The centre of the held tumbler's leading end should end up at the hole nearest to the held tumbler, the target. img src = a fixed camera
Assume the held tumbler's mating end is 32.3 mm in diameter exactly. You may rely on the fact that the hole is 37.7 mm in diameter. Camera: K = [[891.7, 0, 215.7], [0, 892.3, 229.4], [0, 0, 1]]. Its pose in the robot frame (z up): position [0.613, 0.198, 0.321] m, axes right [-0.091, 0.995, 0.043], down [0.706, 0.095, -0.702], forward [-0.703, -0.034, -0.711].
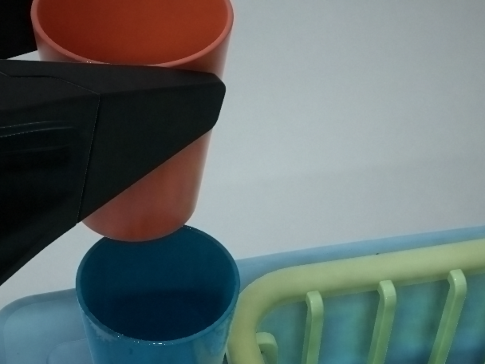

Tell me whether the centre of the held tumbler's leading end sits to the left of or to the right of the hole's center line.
left
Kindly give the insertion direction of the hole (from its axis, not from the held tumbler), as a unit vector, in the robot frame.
[0.00, 0.00, -1.00]
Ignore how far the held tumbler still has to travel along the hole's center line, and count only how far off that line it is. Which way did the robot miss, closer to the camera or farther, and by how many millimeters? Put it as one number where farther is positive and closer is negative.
+12.6 mm
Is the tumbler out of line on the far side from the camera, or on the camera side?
On the far side from the camera, 12.6 mm.
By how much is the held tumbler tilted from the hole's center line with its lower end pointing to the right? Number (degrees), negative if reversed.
-1
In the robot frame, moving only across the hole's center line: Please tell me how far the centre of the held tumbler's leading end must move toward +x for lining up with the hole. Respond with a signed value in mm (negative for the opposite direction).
11.6
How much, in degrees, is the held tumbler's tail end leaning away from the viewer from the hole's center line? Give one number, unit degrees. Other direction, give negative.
-1
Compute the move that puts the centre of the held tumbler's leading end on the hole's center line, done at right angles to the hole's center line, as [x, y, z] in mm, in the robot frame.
[11.6, 7.4, 0.0]
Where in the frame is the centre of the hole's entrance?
(158, 278)
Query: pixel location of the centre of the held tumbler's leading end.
(134, 197)
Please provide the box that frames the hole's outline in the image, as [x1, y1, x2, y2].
[81, 224, 235, 340]
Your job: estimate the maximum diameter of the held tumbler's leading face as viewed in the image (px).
126 px
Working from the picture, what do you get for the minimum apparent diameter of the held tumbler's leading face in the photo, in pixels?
87 px
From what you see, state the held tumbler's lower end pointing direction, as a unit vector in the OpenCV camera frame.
[-0.06, 0.69, 0.72]
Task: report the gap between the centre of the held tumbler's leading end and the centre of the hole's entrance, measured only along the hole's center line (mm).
15.9 mm
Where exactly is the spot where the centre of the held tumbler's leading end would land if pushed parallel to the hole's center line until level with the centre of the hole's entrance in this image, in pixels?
(136, 242)
